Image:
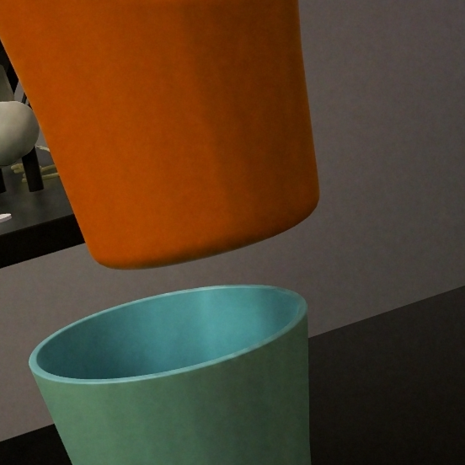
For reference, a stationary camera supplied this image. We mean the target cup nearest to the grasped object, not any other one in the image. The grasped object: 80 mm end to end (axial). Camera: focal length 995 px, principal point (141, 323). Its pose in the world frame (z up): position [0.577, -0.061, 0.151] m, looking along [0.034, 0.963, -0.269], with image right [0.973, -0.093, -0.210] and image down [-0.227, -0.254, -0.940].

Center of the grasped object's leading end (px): (207, 238)
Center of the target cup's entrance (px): (166, 328)
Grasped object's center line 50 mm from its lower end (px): (157, 43)
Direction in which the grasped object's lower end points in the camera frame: [0.26, 0.94, 0.24]
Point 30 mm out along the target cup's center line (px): (143, 224)
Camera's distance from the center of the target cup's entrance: 27.8 cm
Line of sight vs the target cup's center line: 74°

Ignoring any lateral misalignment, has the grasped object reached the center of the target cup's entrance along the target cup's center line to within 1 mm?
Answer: No
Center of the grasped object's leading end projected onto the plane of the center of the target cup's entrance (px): (226, 333)
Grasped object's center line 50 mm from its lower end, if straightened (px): (168, 40)

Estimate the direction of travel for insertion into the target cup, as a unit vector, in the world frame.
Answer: [0.00, 0.00, -1.00]

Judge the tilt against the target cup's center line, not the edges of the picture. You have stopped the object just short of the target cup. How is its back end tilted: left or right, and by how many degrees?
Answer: Left, 3°

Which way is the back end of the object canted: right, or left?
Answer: It's canted left.

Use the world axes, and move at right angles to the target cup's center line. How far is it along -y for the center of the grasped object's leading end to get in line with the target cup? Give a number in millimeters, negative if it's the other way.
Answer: -17.4

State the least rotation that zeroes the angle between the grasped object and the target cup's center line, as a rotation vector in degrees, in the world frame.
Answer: [2, 3, 0]

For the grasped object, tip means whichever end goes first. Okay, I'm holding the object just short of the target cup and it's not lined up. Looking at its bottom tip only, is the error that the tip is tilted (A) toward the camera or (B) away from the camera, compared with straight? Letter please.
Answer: A

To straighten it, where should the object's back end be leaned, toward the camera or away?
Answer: It should be leaned toward the camera.

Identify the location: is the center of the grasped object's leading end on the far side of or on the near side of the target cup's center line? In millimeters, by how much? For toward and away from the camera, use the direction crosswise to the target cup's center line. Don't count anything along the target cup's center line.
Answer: Near side, 16.0 mm

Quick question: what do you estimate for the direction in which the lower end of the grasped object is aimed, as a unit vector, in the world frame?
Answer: [0.05, -0.03, -1.00]
